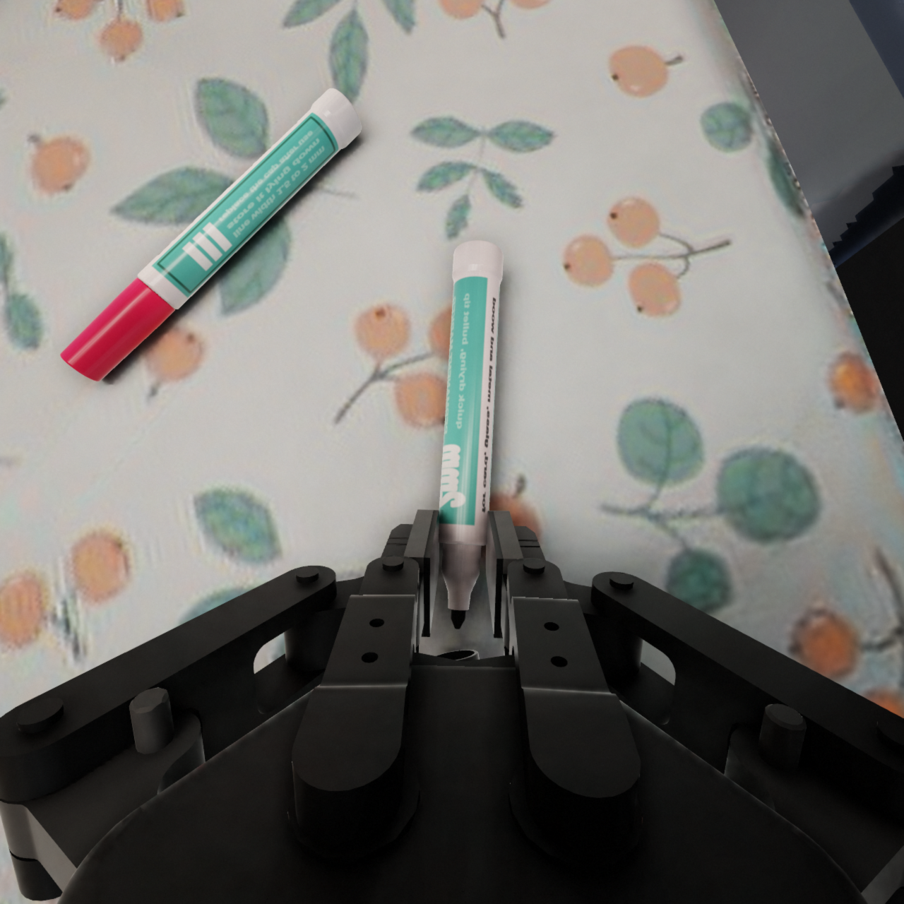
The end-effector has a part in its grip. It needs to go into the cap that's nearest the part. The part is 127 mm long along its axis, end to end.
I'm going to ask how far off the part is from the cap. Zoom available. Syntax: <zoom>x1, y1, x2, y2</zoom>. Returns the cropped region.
<zoom>360, 530, 530, 700</zoom>
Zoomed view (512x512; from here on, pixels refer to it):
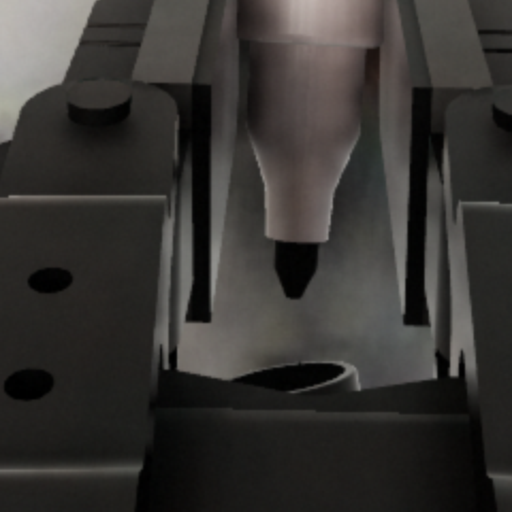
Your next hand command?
Swing the part's tail end 12 degrees left and 3 degrees to the far side, pivoting on its leading end. Move the part 0.0023 m left. Then push it straight in.
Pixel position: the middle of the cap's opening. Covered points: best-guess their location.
(283, 378)
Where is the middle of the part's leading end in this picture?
(293, 297)
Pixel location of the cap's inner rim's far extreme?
(281, 366)
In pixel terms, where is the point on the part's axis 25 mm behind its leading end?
(307, 52)
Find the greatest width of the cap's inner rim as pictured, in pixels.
125 px
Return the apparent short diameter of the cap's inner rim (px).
26 px
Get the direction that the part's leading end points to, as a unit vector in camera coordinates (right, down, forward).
[-0.06, 0.99, -0.16]
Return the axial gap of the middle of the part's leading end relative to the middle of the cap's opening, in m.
0.0078 m
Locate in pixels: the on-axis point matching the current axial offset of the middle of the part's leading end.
(271, 300)
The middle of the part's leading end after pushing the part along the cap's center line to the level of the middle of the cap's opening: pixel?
(305, 375)
